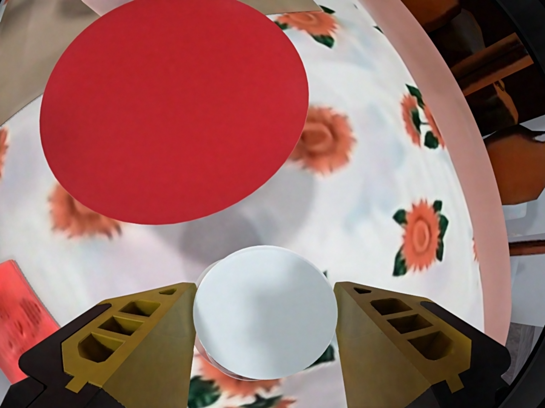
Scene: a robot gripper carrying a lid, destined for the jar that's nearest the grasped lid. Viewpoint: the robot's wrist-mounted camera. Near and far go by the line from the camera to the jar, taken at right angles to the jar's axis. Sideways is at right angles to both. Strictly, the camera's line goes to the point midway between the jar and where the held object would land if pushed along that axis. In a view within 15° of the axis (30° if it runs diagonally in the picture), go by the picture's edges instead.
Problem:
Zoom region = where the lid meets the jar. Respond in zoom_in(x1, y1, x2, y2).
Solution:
zoom_in(100, 88, 420, 408)
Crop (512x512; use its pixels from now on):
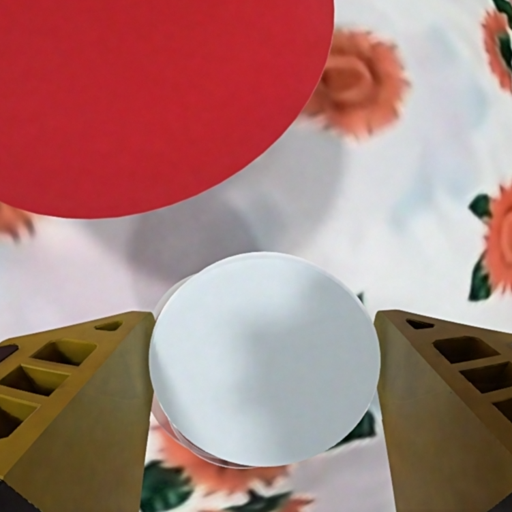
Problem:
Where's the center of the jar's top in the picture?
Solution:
[254, 400]
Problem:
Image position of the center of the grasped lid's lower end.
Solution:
[264, 358]
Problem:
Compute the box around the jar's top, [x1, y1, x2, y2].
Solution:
[165, 317, 336, 470]
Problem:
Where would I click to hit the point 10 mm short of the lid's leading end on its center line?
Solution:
[264, 370]
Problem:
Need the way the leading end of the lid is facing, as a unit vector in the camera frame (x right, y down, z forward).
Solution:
[-0.03, 0.14, 0.99]
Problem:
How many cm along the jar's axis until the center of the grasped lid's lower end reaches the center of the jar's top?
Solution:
0.80 cm
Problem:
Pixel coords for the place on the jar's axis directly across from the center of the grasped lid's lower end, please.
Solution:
[261, 411]
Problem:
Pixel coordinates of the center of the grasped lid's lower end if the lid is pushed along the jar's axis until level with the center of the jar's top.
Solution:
[257, 349]
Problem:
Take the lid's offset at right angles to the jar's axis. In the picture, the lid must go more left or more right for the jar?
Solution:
More left
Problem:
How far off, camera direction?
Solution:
13.4 mm too close to the camera.
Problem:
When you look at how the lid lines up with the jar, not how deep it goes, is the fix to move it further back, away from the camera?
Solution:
Yes
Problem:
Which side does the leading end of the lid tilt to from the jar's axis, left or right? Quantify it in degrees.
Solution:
Right, 12 degrees
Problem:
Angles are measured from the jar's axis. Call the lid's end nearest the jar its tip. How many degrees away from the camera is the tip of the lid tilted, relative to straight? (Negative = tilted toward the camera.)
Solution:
9°
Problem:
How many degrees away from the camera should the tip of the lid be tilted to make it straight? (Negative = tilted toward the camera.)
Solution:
-9°
